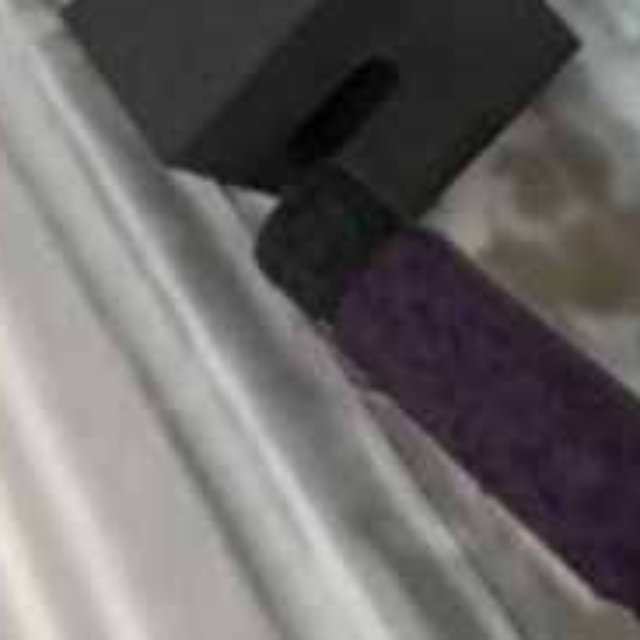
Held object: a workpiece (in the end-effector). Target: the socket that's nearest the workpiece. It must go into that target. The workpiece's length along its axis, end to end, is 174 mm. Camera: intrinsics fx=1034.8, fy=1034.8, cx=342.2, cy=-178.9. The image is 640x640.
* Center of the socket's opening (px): (344, 114)
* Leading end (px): (284, 199)
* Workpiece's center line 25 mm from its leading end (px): (426, 324)
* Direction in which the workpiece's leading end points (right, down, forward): [-0.76, -0.49, 0.44]
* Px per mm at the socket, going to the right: 6.9
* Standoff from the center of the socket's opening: 5 mm
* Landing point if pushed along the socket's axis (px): (265, 175)
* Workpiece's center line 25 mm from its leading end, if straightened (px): (398, 349)

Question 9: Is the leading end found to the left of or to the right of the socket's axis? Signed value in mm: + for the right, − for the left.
-14

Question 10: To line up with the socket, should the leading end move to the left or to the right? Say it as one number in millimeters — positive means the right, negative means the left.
+14

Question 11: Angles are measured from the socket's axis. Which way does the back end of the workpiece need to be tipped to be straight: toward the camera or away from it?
The back end needs to be tipped toward the camera.

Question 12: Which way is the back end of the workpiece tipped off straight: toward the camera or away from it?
The back end is tipped away from the camera.
